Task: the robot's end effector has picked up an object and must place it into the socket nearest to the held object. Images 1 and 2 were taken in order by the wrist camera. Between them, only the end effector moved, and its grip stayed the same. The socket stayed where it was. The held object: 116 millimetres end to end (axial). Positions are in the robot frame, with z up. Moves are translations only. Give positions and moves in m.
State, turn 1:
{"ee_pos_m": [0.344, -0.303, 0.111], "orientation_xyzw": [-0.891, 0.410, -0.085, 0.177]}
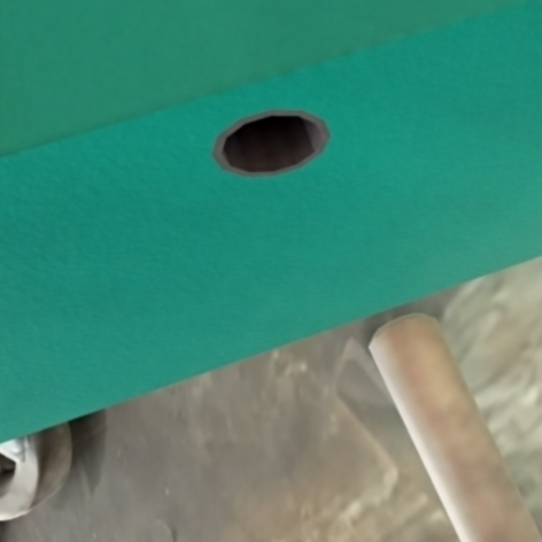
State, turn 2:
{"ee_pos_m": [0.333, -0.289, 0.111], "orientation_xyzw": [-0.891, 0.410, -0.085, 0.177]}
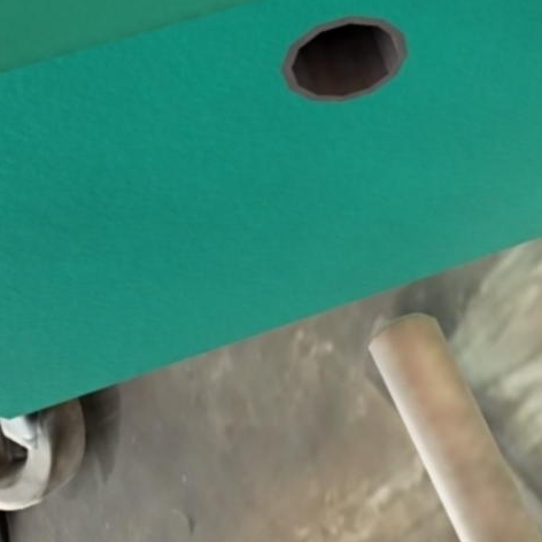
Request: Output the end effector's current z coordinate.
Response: 0.111
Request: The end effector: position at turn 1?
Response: [0.344, -0.303, 0.111]
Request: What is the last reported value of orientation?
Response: [-0.891, 0.410, -0.085, 0.177]
